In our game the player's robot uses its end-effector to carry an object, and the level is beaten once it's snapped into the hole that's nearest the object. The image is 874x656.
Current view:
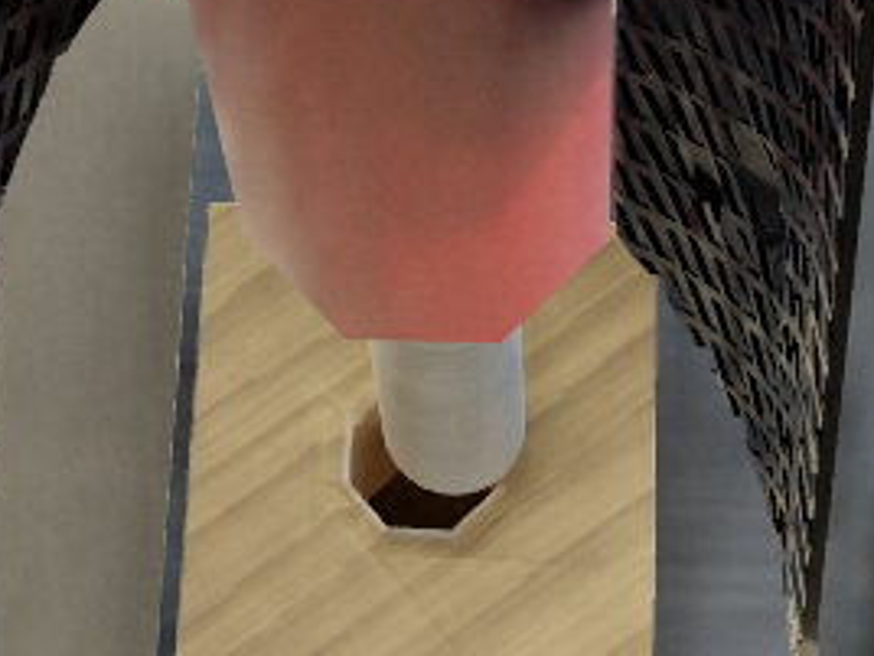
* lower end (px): (454, 425)
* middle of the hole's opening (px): (421, 443)
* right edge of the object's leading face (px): (525, 424)
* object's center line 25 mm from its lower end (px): (438, 277)
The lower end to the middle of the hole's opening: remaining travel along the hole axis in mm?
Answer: Can't tell exactly when looking along the axis: roughly 13 to 37 mm. A look from the side would settle it.
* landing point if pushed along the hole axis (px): (459, 480)
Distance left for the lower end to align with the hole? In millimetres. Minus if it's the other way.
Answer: 2.4
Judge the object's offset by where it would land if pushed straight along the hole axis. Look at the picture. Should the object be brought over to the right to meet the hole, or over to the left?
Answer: left
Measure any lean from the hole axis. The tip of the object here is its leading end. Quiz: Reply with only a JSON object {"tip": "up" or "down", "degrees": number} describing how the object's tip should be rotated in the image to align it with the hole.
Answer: {"tip": "up", "degrees": 7}
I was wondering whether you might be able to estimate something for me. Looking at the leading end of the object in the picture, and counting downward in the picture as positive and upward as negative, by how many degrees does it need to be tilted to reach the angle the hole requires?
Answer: -7°
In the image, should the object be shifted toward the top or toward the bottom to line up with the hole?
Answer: Toward the top
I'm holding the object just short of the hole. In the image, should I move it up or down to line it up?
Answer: up
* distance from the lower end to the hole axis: 3.4 mm
